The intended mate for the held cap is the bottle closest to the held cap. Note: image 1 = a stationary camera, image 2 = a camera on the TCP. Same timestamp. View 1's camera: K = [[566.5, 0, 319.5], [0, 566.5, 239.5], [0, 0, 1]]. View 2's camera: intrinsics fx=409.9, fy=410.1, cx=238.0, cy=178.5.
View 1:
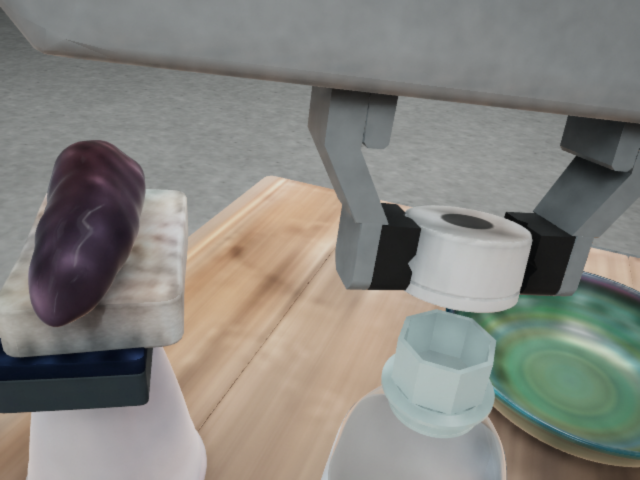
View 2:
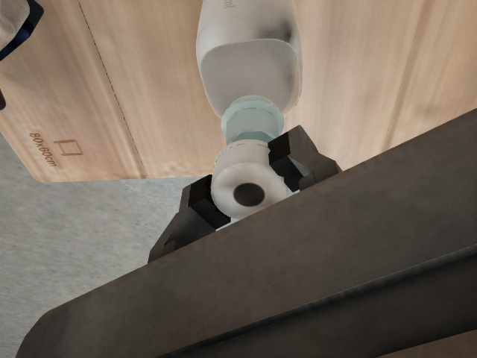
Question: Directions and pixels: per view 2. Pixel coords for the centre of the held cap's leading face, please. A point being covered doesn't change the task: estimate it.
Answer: [249, 168]

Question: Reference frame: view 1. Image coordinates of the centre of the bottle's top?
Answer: [447, 339]

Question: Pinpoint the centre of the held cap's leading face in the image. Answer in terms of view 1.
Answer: [453, 286]

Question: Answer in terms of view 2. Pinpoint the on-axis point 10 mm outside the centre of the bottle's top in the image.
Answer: [253, 164]

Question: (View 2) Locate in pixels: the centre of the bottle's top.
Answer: [253, 148]

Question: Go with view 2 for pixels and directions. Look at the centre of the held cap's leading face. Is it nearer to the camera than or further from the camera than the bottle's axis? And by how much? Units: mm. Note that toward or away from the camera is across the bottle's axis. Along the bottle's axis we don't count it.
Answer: 2.7 mm nearer

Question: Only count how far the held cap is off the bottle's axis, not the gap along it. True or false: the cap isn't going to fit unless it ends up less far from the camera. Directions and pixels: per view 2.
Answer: False

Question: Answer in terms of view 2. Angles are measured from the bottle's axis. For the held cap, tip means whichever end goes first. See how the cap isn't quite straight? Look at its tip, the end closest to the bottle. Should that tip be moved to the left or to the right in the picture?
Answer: Left

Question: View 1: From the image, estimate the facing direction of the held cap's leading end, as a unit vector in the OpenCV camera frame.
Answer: [-0.12, 0.95, 0.30]

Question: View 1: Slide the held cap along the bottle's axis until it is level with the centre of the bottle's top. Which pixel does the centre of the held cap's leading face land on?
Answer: [443, 331]

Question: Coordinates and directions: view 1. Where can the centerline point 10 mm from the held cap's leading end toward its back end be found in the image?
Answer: [461, 249]

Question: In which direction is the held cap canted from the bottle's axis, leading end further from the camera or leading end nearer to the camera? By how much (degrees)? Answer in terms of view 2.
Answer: 12 degrees further

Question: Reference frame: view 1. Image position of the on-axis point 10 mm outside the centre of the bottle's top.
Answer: [454, 308]

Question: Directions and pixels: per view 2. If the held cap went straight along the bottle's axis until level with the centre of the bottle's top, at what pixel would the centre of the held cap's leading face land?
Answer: [249, 144]
